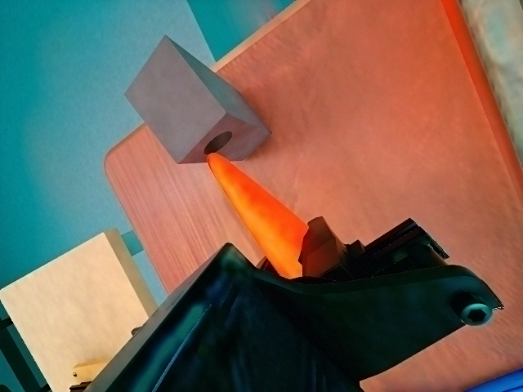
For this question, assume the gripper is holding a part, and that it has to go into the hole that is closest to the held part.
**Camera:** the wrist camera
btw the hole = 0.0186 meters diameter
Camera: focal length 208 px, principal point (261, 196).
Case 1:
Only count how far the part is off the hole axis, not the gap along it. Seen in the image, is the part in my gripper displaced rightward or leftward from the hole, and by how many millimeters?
Leftward, 7.5 mm
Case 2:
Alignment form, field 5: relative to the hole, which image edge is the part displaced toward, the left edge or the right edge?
Left edge
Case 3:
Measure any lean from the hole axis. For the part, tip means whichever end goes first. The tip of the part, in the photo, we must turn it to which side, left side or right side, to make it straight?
right
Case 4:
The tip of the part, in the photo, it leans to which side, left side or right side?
left
